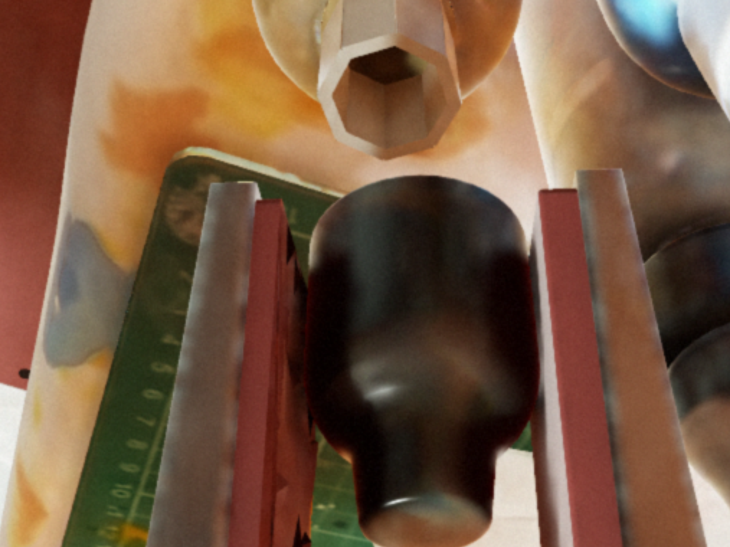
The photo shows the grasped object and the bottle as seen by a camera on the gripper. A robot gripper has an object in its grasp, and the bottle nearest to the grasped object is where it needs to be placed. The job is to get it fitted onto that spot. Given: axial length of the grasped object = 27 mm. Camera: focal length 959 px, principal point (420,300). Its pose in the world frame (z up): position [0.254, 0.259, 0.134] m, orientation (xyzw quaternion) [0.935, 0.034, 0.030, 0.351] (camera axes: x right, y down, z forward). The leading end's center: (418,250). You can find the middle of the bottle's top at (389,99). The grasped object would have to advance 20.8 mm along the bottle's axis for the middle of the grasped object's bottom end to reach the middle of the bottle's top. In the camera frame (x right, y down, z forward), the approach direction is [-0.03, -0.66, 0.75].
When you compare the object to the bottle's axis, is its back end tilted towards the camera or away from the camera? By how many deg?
away, 10°
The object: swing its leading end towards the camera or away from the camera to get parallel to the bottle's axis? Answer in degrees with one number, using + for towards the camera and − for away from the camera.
-10
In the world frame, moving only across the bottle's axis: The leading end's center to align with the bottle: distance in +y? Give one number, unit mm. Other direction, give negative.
3.3
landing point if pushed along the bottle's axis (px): (412,128)
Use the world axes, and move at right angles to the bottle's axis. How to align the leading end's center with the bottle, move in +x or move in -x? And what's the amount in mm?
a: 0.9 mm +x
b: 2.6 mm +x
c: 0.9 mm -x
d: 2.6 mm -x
d
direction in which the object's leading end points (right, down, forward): [-0.02, -0.78, 0.62]
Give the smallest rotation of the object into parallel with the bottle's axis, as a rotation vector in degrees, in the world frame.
[-10, 0, 0]
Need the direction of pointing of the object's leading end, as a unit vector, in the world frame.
[-0.01, 0.18, -0.98]
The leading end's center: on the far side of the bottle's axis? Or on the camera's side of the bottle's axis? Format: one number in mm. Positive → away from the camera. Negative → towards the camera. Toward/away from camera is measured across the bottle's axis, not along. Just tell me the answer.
3.6
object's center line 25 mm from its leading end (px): (426,503)
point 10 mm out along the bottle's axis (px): (390,152)
